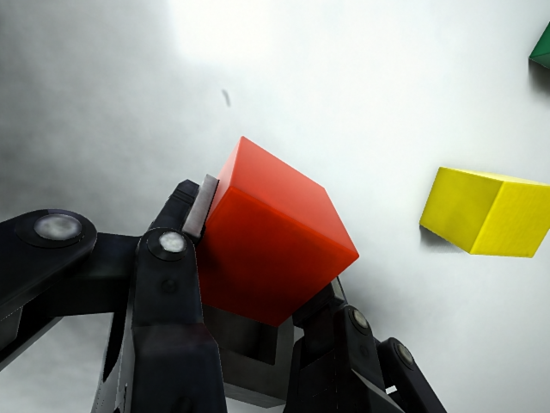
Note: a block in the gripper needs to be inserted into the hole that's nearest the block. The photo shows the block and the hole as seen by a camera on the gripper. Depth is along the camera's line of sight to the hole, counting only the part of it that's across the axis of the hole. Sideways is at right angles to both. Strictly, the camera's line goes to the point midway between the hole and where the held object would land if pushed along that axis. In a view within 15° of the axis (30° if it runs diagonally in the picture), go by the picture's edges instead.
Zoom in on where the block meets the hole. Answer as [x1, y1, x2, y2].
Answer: [90, 143, 360, 413]
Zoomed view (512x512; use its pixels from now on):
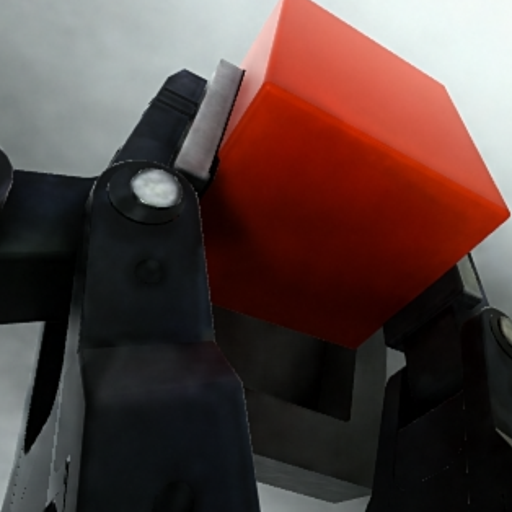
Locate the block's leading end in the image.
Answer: x=268, y=230
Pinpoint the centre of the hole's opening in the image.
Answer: x=277, y=279
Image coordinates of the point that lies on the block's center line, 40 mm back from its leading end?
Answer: x=359, y=116
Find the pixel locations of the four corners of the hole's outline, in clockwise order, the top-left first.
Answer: x=220, y=166, x=366, y=237, x=350, y=423, x=131, y=348
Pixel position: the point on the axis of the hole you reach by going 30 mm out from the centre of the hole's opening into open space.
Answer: x=338, y=221
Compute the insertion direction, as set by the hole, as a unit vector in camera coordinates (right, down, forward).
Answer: [-0.53, 0.63, 0.57]
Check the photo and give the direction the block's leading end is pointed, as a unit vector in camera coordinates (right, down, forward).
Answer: [-0.56, 0.71, 0.42]
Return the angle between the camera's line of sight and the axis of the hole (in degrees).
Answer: 34 degrees
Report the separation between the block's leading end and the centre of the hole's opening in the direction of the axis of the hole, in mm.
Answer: 7.4 mm
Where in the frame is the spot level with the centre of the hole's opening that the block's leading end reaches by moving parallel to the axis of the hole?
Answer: x=257, y=243
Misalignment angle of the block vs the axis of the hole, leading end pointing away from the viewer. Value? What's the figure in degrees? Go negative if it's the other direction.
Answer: -10
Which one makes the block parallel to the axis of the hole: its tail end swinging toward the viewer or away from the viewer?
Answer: toward
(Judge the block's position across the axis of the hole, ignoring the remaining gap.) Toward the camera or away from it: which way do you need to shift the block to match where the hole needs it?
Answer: Toward
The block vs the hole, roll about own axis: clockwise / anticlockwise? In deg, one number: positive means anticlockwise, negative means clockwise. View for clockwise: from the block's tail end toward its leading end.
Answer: 5
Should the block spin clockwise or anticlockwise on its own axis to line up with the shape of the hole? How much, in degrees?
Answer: clockwise, 5 degrees
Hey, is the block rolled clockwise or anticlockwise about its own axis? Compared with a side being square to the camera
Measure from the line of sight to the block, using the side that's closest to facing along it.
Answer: anticlockwise
